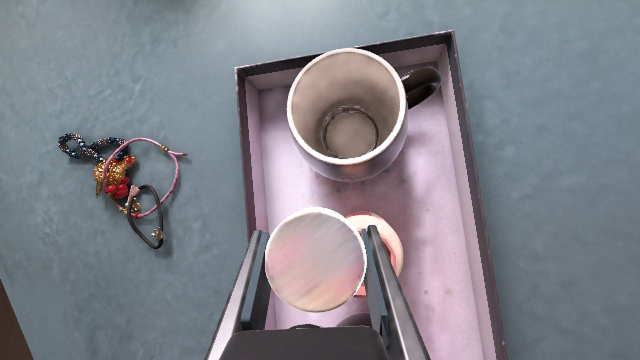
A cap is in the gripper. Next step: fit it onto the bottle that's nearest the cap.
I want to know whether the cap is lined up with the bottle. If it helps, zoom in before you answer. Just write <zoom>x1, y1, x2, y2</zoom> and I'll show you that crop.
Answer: <zoom>230, 100, 490, 360</zoom>
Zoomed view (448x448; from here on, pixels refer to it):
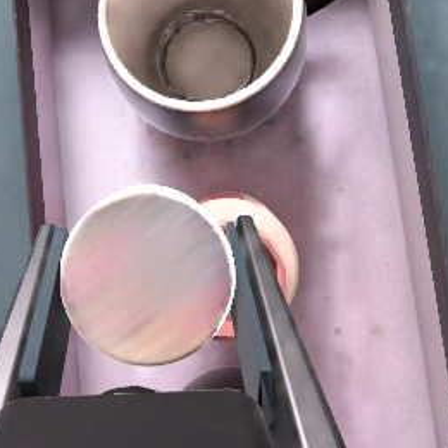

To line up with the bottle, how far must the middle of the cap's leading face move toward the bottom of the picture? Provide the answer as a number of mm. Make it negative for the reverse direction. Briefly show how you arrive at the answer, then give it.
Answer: Leading end at (148, 261), bottle at (228, 282)
Gap along the axis ≈ 20.4 mm
Pushed straight on, it lands at (159, 249)
Its miss has a component of 31.3 px toward the top of the picture
Scale that way ≈ 3.32 px/mm
Offset = 31.3 / 3.32 = 9.4 mm
Answer: 9.4

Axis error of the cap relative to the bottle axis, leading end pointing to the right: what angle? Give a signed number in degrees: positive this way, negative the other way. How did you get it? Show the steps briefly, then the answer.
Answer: Leading end at (148, 261)
10 mm back along its center line: (147, 269)
If it were straight, that would be at (141, 268)
The difference has a component of 6.2 px to the right
At about 3.96 px/mm, that's 6.2 / 3.96 = 1.6 mm
Its tail end leans asin(1.6 / 10) = 9° that way, so its leading end points to the left
Answer: -9

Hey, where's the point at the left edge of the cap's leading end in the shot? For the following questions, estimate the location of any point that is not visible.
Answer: (72, 261)

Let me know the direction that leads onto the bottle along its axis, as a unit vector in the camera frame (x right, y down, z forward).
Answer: [0.16, 0.07, 0.98]

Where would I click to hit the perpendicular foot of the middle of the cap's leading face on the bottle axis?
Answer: (227, 300)
